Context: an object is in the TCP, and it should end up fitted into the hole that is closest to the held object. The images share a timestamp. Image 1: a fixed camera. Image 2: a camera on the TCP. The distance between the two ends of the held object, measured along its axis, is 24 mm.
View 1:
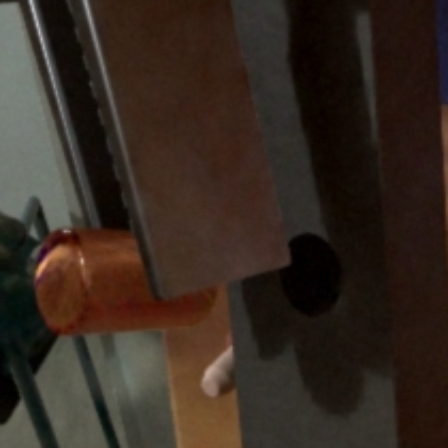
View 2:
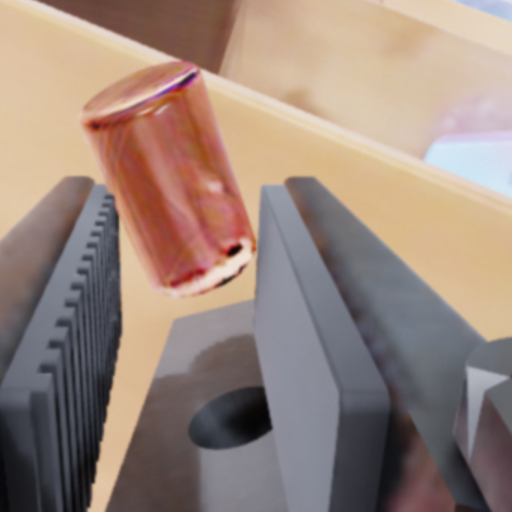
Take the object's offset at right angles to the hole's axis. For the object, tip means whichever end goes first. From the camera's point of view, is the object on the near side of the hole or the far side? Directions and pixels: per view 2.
The near side.

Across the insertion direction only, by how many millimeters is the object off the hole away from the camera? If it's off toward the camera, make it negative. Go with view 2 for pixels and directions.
-3.5 mm

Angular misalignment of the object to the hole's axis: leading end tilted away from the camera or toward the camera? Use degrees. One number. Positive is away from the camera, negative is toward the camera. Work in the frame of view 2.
7.7

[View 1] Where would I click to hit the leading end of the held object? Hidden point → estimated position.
(192,280)

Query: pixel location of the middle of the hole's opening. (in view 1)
(309,275)

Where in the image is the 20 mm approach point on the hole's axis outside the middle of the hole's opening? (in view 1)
(234,290)

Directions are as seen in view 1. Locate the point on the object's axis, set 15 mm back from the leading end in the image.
(115,281)

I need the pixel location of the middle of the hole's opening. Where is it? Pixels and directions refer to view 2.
(237,416)

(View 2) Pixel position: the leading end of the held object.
(203,266)

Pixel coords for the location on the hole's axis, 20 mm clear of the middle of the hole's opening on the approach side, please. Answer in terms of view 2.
(194,303)

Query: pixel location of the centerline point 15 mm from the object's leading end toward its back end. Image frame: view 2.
(164,164)

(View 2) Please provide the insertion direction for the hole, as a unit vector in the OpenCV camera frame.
[0.35, 0.79, 0.50]

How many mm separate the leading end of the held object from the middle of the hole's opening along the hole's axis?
26.0 mm

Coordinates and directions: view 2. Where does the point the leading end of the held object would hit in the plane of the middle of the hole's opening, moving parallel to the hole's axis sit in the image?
(259,421)

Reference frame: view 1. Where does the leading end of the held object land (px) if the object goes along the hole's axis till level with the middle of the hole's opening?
(293,262)

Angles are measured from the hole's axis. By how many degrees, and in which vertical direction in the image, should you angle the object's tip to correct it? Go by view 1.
7.8° up

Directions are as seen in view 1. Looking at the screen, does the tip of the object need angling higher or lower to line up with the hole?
Higher
